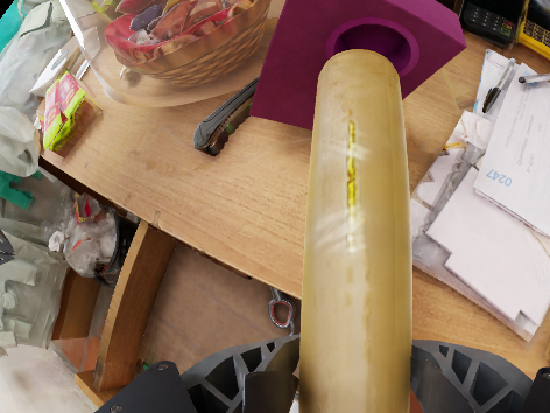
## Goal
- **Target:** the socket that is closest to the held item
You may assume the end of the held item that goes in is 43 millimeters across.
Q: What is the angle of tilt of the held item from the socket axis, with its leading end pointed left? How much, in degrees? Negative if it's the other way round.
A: 3.0

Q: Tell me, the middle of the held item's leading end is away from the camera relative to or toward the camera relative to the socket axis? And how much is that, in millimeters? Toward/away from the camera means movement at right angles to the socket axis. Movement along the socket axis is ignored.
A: 0 mm

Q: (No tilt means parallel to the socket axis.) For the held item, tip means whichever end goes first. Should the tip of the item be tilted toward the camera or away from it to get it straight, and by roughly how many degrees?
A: Toward the camera, 3.0°

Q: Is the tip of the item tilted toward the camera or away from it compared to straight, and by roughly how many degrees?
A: Away from the camera, 3.0°

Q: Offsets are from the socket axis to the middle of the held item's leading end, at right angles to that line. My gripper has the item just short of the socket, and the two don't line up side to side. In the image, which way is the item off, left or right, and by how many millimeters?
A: Left, 7 mm

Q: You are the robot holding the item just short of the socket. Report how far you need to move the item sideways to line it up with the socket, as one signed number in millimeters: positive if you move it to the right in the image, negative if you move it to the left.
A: +7 mm
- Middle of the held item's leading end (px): (358, 77)
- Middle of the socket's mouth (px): (372, 53)
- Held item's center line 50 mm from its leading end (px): (358, 151)
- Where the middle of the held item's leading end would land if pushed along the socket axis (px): (360, 52)
